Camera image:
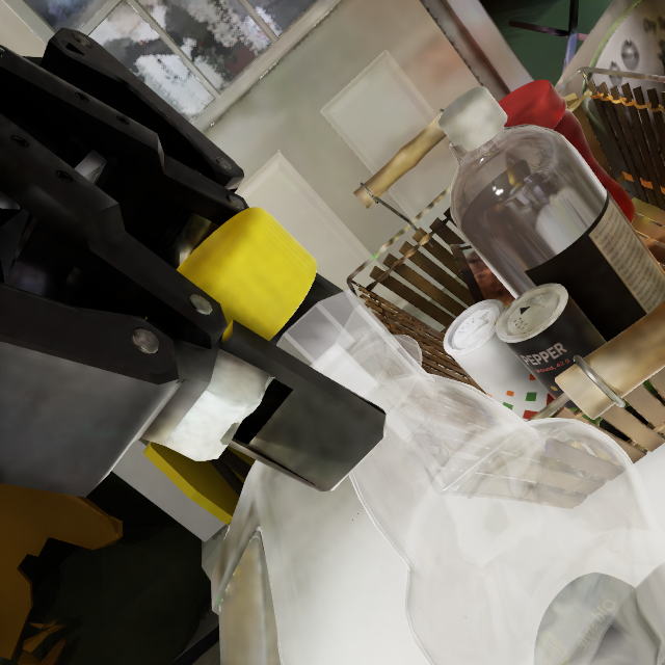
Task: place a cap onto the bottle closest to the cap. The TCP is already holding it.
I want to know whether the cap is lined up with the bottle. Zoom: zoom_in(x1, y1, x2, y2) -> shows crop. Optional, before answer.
zoom_in(150, 180, 440, 470)
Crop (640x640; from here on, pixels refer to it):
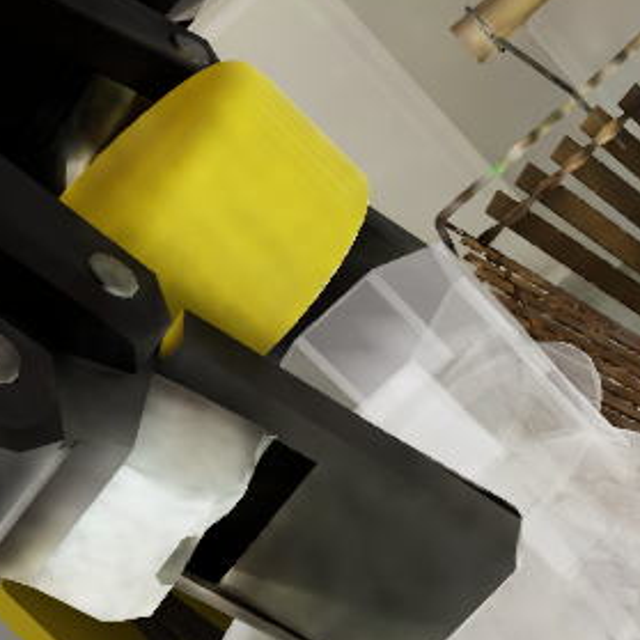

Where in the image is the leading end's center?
(237, 302)

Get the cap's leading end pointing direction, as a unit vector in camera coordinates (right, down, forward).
[0.66, 0.65, 0.37]

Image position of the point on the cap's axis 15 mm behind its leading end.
(124, 196)

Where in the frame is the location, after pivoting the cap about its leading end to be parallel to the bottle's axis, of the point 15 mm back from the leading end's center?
(126, 194)

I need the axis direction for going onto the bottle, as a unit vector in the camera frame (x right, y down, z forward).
[0.65, 0.66, 0.37]

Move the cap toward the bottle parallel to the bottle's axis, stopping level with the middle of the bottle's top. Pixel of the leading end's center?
(315, 378)

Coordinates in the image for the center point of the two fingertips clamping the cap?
(460, 478)

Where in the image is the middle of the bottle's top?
(349, 349)

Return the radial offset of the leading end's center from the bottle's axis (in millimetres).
4.6 mm
